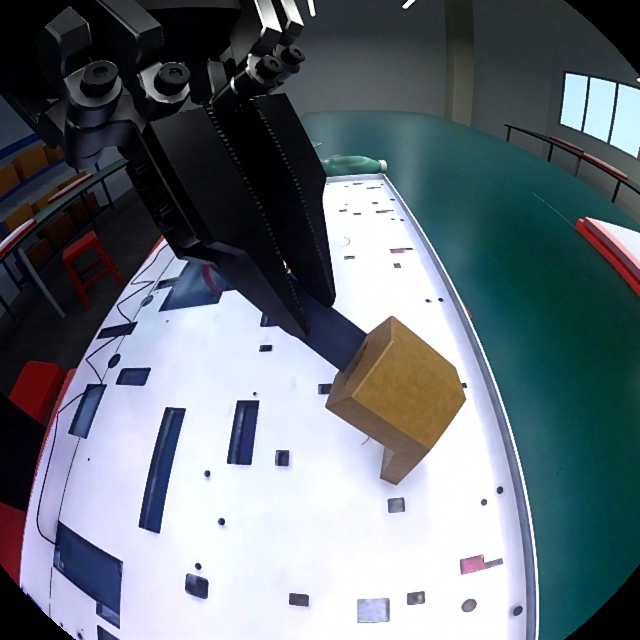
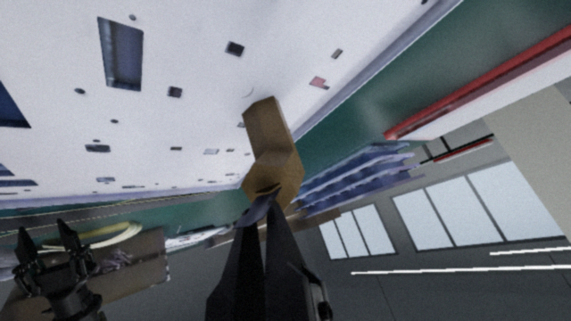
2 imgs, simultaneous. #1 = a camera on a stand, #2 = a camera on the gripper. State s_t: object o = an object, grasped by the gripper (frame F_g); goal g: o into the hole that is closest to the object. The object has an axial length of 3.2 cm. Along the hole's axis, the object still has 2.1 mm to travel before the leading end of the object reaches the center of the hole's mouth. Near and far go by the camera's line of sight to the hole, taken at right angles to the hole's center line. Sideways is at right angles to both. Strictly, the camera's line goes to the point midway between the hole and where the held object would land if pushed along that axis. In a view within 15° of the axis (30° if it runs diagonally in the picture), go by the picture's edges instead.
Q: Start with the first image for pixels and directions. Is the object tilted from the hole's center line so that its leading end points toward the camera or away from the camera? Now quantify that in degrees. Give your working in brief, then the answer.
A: If it were straight, the object would be seen about 77° from end-on
It's seen about 83° from end-on
Its tail end leans 83 - 77 = 6° away from the camera, so its leading end points toward the camera
Final answer: toward, 6 degrees

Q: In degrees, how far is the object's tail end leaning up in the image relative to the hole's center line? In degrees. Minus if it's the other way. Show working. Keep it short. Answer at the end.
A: Leading end at (357, 352)
10 mm back along its center line: (329, 330)
If it were straight, that would be at (328, 331)
The difference has a component of 0.6 px up in the image
At about 3.56 px/mm, that's 0.6 / 3.56 = 0.2 mm
Its tail end leans asin(0.2 / 10) = 1° that way, so its leading end points down in the image
Final answer: 1

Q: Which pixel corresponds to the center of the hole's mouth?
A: (358, 361)

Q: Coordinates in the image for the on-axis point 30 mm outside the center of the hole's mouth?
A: (273, 297)

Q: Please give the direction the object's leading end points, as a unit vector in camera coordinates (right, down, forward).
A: [0.79, 0.61, -0.06]

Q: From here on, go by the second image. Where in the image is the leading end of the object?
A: (269, 192)

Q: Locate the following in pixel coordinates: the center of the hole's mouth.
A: (268, 189)

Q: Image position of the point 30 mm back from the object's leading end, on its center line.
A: (249, 223)

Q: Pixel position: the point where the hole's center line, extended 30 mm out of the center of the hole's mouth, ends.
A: (246, 224)

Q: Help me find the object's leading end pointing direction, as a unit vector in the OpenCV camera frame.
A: [0.20, -0.26, 0.95]

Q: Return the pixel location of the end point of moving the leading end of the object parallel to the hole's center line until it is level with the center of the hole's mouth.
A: (271, 190)

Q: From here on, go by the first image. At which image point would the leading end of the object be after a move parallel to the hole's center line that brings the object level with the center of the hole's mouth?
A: (362, 356)

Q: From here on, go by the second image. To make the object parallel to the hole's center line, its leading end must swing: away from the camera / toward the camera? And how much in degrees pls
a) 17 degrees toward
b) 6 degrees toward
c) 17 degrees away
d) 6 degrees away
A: b
